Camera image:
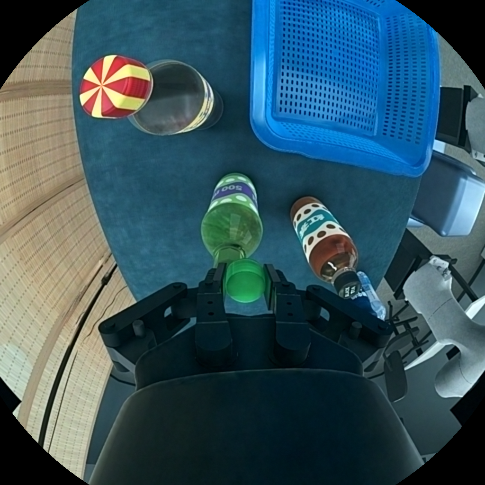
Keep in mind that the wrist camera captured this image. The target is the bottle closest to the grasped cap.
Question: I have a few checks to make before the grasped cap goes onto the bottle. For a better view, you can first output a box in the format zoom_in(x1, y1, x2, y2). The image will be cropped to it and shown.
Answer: zoom_in(190, 220, 300, 330)
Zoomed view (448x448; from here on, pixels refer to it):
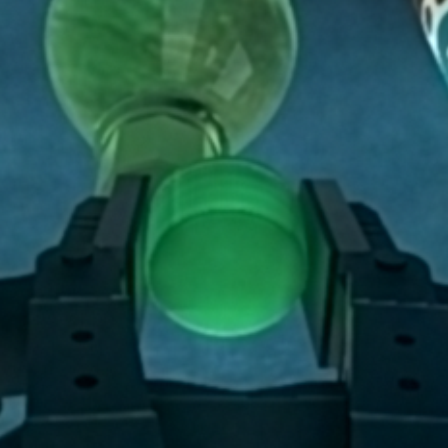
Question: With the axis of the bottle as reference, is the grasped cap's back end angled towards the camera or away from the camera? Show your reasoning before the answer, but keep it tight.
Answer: Leading end at [225, 223]
10 mm back along its center line: [226, 251]
If it were straight, that would be at [226, 259]
The difference has a component of 7.7 px towards the camera
At about 3.68 px/mm, that's 7.7 / 3.68 = 2.1 mm
Its back end leans asin(2.1 / 10) = 12° that way, so its leading end points away from the camera
=> towards
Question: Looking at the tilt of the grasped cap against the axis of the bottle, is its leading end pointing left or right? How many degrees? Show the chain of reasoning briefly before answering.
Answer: Leading end at [225, 223]
10 mm back along its center line: [226, 251]
If it were straight, that would be at [226, 259]
The difference has a component of 0.6 px left
At about 5.34 px/mm, that's 0.6 / 5.34 = 0.1 mm
Its back end leans asin(0.1 / 10) = 1° that way, so its leading end points right
=> right, 1 degree
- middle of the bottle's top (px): [156, 206]
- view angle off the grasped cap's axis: 32 degrees
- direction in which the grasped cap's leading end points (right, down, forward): [0.00, -0.38, 0.93]
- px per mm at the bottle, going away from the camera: 3.6
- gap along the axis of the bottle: 4.9 mm
